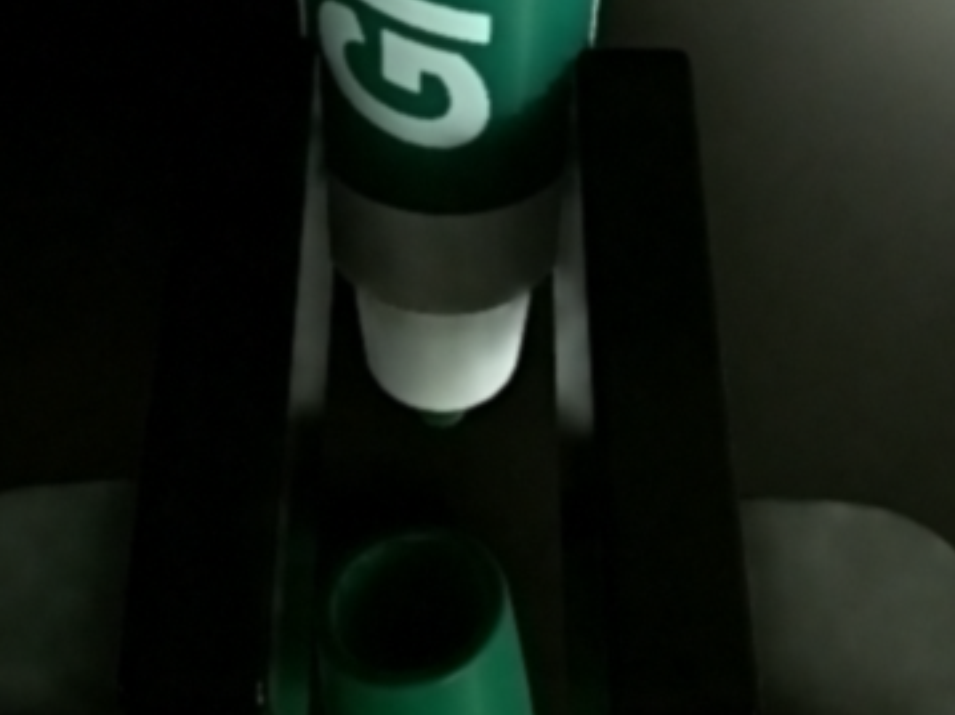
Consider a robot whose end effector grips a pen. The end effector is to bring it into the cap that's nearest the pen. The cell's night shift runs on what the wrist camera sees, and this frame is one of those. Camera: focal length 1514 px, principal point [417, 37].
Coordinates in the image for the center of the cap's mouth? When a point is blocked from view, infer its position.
[409, 601]

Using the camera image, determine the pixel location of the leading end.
[440, 411]

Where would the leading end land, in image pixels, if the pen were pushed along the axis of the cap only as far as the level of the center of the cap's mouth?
[477, 578]

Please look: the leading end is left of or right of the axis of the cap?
Right

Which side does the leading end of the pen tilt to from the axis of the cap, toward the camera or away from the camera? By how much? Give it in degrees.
Away, 8 deg

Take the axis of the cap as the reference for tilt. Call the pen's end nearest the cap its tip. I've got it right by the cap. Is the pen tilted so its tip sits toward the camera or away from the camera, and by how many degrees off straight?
Tip away from the camera, 8°

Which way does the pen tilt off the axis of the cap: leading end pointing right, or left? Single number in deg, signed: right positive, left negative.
-8
